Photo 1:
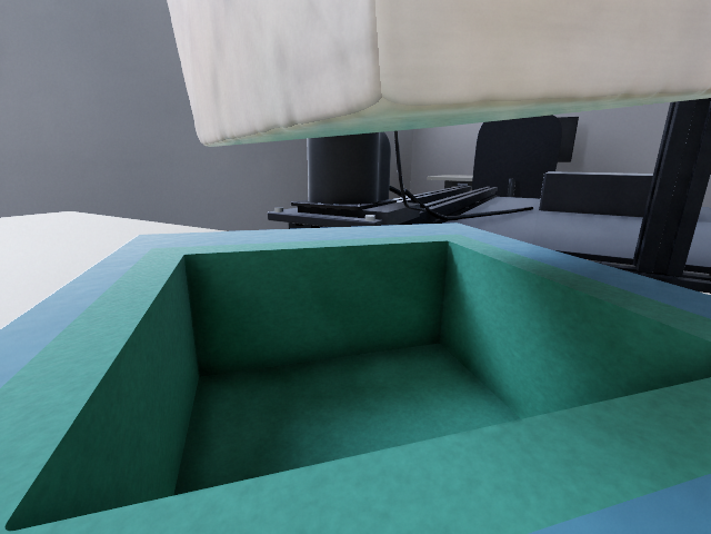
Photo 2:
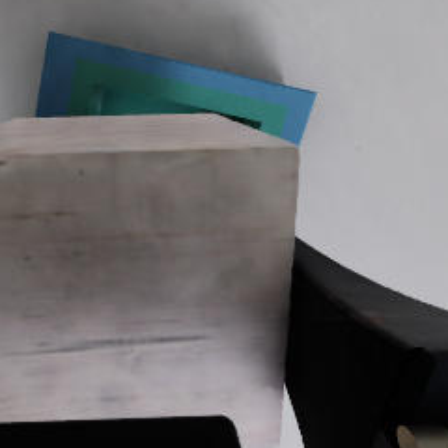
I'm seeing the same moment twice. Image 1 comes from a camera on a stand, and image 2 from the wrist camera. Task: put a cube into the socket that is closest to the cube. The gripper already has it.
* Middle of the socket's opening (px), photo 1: (373,289)
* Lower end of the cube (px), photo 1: (433,124)
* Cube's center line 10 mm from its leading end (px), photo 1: (432,70)
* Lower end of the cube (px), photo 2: (118,207)
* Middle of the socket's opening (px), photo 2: (157,181)
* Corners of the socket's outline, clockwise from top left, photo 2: (93,82), (262,122), (215,272), (63,234)
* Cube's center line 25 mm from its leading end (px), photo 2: (117,230)
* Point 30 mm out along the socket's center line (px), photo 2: (154,200)
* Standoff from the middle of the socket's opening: 32 mm
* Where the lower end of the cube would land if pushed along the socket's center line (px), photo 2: (126,186)
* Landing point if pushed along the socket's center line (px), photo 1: (422,275)

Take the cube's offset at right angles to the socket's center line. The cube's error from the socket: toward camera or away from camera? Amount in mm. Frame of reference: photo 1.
Away from camera, 12 mm.

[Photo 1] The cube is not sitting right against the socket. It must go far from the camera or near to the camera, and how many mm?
Near to the camera, by 12 mm.

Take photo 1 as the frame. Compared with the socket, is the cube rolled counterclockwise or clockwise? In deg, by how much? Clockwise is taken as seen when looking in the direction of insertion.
14° counterclockwise

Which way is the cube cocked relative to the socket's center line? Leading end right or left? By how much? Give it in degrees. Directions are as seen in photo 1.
5° right

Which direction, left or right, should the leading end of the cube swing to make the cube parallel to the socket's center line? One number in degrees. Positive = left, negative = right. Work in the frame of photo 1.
5

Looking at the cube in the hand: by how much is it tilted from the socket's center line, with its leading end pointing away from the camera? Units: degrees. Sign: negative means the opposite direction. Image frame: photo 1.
4

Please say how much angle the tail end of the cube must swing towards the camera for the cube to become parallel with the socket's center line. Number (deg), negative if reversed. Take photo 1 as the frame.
-4
